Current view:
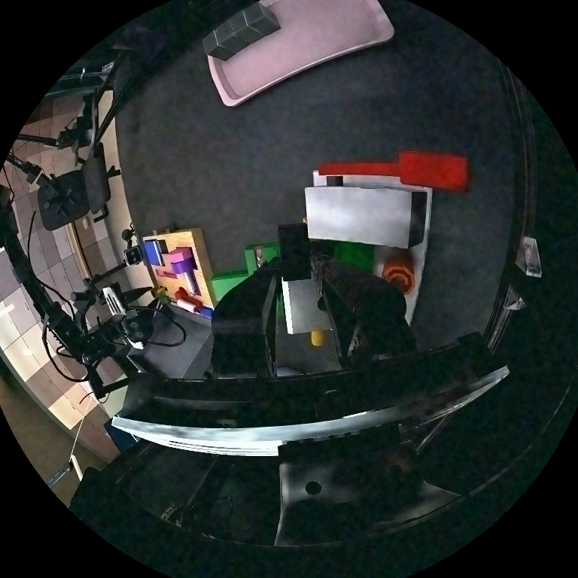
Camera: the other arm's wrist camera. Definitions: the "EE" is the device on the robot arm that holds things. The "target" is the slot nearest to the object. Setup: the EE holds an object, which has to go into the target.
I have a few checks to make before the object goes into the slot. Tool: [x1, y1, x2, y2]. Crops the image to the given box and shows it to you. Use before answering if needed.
[110, 250, 210, 350]
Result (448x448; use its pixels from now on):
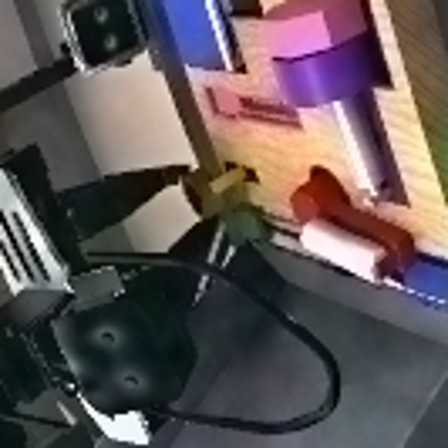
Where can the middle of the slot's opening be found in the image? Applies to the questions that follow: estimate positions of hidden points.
(241, 172)
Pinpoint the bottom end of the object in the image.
(234, 174)
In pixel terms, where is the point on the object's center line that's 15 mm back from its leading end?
(212, 187)
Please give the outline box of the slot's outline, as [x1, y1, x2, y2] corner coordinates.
[222, 160, 260, 185]
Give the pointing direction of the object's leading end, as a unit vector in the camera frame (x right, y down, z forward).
[0.51, -0.45, 0.74]
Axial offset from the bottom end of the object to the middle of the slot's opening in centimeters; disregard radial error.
0.2 cm
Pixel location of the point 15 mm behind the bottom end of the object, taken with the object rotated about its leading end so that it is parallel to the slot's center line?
(213, 187)
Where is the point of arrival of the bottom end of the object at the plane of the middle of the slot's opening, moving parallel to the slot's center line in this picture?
(237, 173)
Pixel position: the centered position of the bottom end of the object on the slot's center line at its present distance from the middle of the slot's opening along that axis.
(238, 174)
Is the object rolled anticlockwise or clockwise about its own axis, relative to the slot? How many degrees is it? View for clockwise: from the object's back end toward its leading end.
18° anticlockwise
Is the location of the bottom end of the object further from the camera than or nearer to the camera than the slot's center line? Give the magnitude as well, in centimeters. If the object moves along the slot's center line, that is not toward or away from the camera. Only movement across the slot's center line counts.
Hard to tell from this view: probably between 0.2 cm nearer and 2.0 cm further. I'd look again from closer, or from another side.
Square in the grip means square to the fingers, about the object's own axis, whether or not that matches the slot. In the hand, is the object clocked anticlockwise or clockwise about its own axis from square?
anticlockwise
